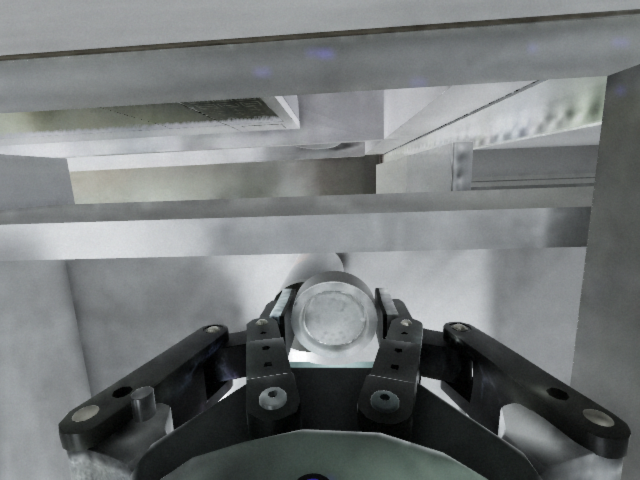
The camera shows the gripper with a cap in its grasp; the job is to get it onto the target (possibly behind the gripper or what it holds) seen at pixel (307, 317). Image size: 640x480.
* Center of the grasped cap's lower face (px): (334, 307)
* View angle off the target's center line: 25°
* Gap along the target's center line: 9 mm
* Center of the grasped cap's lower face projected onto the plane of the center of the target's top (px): (334, 301)
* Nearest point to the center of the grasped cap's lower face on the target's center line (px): (305, 325)
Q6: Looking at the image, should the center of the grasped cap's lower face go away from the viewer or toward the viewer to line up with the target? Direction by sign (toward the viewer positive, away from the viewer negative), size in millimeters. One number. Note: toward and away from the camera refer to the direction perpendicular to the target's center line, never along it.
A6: -11
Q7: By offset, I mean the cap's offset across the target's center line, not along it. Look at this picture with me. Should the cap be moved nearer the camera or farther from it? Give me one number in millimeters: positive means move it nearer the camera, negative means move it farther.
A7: -11 mm
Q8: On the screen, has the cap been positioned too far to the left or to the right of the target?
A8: It has been positioned too far to the right.
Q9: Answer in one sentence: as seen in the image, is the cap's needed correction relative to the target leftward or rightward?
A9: Its needed correction is leftward.
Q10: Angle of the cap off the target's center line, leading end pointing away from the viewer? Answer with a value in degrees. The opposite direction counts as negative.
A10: -7
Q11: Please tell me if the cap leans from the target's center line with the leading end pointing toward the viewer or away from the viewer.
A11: Toward
